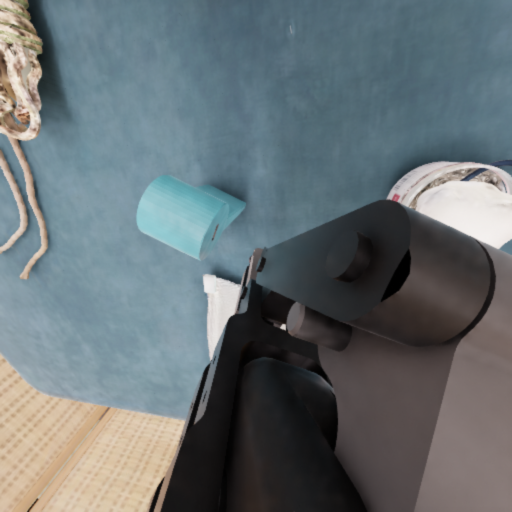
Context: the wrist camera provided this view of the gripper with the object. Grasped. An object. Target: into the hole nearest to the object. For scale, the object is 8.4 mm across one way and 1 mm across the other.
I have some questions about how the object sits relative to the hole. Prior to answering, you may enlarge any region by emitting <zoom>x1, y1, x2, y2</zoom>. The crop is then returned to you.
<zoom>170, 210, 270, 310</zoom>
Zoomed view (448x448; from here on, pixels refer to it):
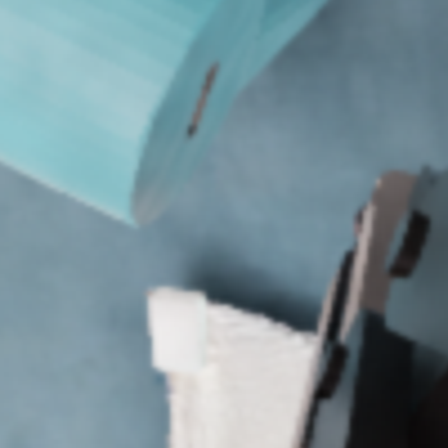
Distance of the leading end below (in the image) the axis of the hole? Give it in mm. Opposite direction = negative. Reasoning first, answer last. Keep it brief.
Leading end at [356, 214], hole at [202, 101]
Gap along the axis ≈ 25.2 mm
Pushed straight in, it lands at [186, 131]
Its miss has a component of 33.6 px down in the image
Scale that way ≈ 7.5 px/mm
Offset = 33.6 / 7.5 = 4.5 mm
Final answer: 4.5
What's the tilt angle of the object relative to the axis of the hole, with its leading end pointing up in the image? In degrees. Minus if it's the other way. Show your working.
Leading end at [356, 214]
10 mm back along its center line: [424, 246]
If it were straight, that would be at [424, 247]
The difference has a component of 1.0 px up in the image
At about 7.53 px/mm, that's 1.0 / 7.53 = 0.1 mm
Its back end leans asin(0.1 / 10) = 1° that way, so its leading end points down in the image
Final answer: -1
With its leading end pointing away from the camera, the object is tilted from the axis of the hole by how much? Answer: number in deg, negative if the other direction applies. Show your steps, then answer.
If it were straight, the object would be seen about 88° from end-on
It's seen about 88° from end-on
Its back end leans 88 - 88 = 0°
Final answer: 0
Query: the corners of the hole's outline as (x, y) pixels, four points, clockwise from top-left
[209, 70], [219, 61], [195, 131], [184, 141]
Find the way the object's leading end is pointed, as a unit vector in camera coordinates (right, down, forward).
[-0.90, -0.43, 0.02]
